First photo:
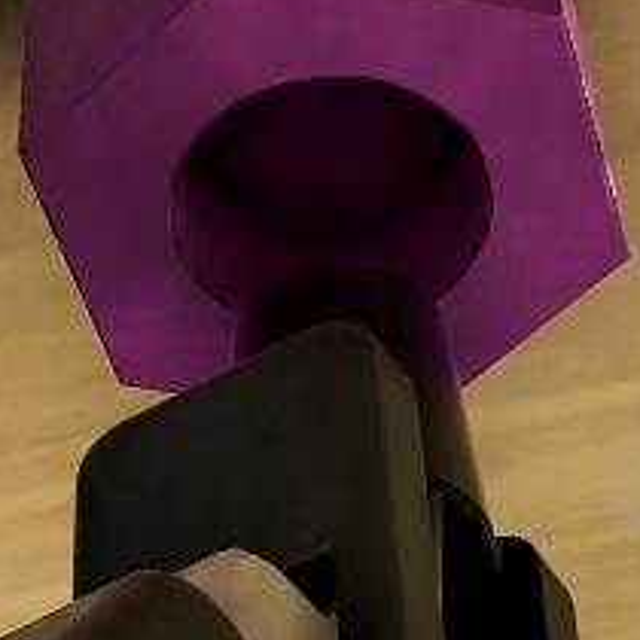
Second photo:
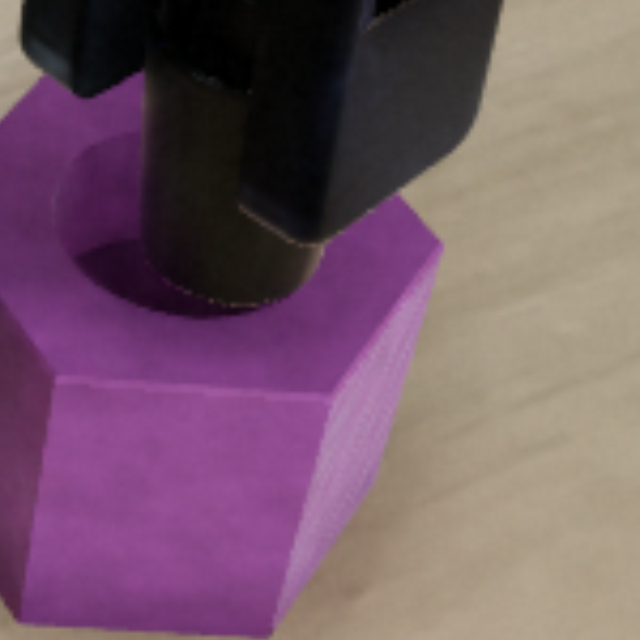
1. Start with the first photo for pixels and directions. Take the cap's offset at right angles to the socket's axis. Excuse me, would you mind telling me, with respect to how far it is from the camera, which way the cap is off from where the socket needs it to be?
Too far from the camera
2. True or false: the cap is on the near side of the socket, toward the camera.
False
